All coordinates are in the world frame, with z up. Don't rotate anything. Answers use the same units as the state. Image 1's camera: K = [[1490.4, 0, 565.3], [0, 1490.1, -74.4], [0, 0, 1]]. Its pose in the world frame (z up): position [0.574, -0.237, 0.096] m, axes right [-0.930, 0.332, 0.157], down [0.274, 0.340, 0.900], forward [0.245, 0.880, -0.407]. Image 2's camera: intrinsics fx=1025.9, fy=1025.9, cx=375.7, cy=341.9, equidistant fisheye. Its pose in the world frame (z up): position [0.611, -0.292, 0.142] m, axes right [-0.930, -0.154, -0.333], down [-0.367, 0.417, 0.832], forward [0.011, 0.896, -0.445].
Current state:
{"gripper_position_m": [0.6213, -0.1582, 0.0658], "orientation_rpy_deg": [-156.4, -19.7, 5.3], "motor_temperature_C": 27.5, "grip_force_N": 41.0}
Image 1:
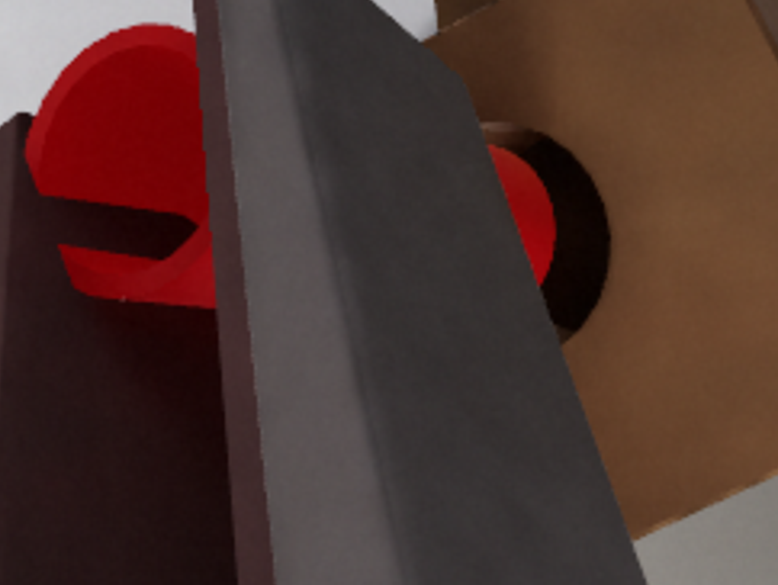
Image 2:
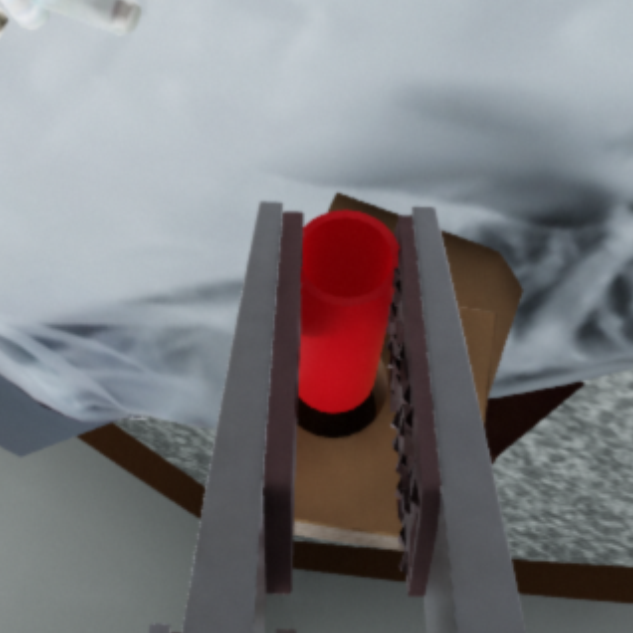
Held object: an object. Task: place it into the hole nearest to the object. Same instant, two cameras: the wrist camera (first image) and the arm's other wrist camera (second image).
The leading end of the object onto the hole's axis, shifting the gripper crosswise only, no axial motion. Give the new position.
[0.6209, -0.1580, 0.0665]
